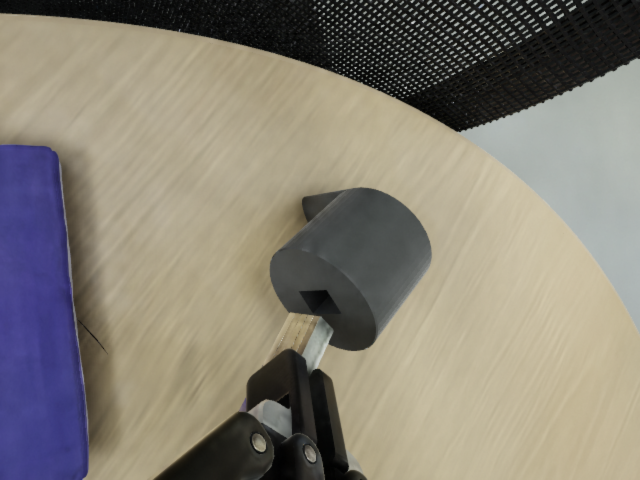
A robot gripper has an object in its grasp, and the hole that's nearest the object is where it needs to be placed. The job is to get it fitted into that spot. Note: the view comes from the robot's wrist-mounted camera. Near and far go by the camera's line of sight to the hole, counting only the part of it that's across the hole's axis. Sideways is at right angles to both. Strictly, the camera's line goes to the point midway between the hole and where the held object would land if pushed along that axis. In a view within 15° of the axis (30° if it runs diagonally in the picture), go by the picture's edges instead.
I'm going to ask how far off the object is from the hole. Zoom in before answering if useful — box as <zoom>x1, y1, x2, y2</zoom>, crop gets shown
<zoom>270, 280, 380, 390</zoom>
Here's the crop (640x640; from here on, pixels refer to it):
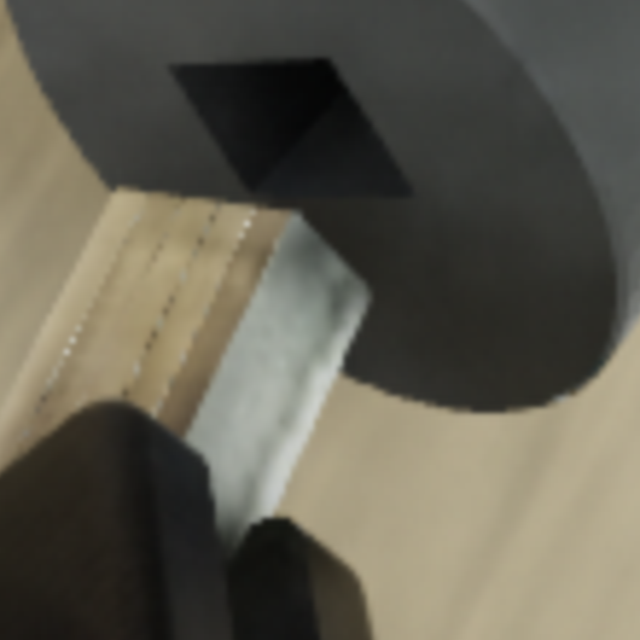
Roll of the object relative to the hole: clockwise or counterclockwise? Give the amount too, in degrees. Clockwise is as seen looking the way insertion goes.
11 degrees clockwise
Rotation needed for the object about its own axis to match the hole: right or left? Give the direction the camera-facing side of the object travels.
left
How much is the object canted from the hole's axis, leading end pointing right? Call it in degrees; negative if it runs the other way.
-15
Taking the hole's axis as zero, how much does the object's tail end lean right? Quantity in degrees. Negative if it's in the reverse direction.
15
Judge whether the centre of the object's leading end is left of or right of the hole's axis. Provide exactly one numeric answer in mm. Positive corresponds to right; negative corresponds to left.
2.5
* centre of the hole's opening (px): (288, 129)
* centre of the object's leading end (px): (244, 236)
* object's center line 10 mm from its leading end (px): (179, 369)
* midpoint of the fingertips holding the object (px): (123, 571)
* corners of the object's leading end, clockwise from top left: (117, 184), (301, 204), (374, 289), (191, 265)
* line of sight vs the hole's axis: 60 degrees
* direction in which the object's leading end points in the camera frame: [0.40, -0.76, 0.51]
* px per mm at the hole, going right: 14.9
